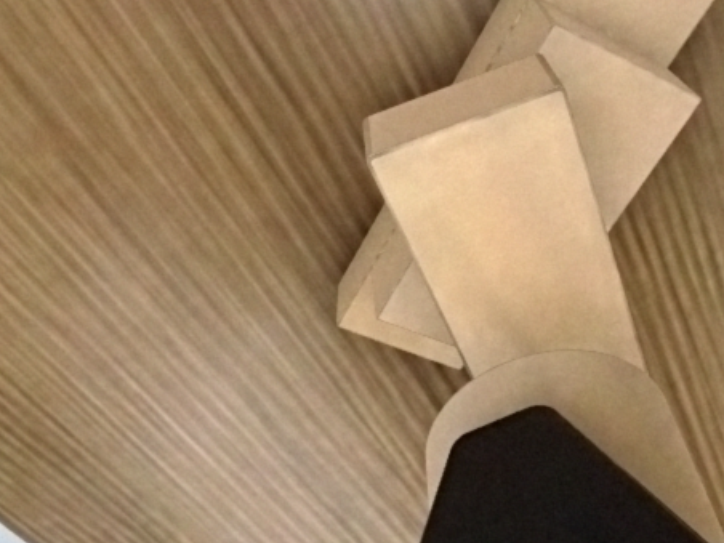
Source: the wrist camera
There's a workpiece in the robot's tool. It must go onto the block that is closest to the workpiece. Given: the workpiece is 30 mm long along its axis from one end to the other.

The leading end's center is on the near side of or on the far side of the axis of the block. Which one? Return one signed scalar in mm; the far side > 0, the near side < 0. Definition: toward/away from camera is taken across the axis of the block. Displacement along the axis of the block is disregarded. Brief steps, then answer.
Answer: Leading end at (547, 441), block at (526, 285)
Gap along the axis ≈ 35.5 mm
Pushed straight on, it lands at (498, 275)
Its miss has a component of 17.4 px to the near side
Scale that way ≈ 5.11 px/mm
Offset = 17.4 / 5.11 = 3.4 mm
Answer: -3.4
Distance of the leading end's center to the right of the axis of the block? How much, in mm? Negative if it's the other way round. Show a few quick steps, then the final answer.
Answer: Leading end at (547, 441), block at (526, 285)
Gap along the axis ≈ 35.5 mm
Pushed straight on, it lands at (498, 275)
Its miss has a component of 23.8 px left
Scale that way ≈ 6.33 px/mm
Offset = 23.8 / 6.33 = 3.8 mm
Answer: -3.8
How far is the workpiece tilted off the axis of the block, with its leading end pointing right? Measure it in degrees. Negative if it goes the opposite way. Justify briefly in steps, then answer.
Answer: Leading end at (547, 441)
10 mm back along its center line: (564, 508)
If it were straight, that would be at (568, 507)
The difference has a component of 3.5 px left
At about 9.13 px/mm, that's 3.5 / 9.13 = 0.4 mm
Its back end leans asin(0.4 / 10) = 2° that way, so its leading end points right
Answer: 2
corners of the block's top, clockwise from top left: (365, 155), (567, 82), (650, 385), (494, 439)
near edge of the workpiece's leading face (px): (517, 352)
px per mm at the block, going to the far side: 5.0
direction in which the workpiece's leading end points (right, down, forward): [-0.12, -0.54, 0.83]
